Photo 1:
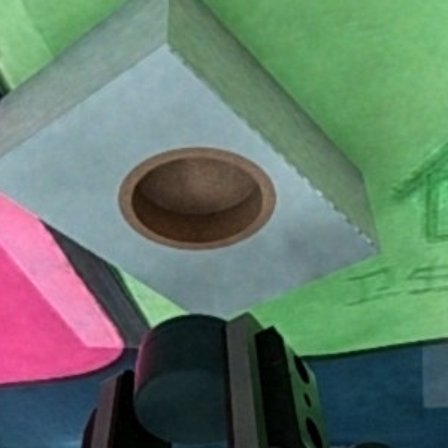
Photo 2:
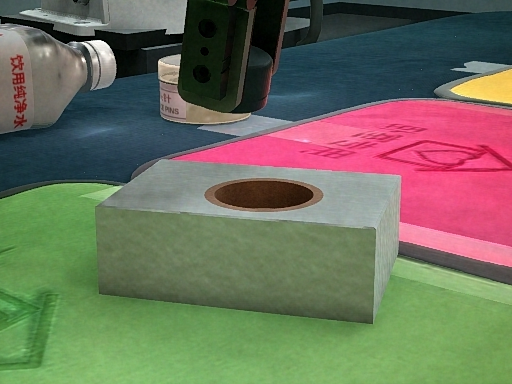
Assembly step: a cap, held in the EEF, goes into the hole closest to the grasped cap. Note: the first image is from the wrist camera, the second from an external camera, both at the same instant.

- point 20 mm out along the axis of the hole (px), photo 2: (263, 138)
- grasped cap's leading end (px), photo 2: (226, 98)
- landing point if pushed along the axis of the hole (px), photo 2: (227, 179)

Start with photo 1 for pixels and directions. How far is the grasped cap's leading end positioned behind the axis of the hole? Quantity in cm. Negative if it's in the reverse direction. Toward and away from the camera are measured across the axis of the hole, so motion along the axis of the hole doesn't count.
2.4

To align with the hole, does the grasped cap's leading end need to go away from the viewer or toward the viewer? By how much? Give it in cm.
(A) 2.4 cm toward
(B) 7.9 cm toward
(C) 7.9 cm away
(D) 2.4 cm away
A
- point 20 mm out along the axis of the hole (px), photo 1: (197, 266)
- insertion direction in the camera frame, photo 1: [0.00, -0.70, 0.72]

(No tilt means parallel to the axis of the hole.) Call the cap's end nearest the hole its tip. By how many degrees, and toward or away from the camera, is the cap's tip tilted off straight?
14 degrees, away from the camera.

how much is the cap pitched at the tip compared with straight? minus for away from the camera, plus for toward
-14°
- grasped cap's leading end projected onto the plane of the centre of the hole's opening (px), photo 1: (195, 255)
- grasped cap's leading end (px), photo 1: (195, 352)
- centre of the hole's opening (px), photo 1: (197, 203)
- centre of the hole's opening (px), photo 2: (263, 194)
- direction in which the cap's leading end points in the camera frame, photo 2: [-0.15, 0.88, 0.45]
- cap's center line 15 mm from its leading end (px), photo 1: (195, 402)
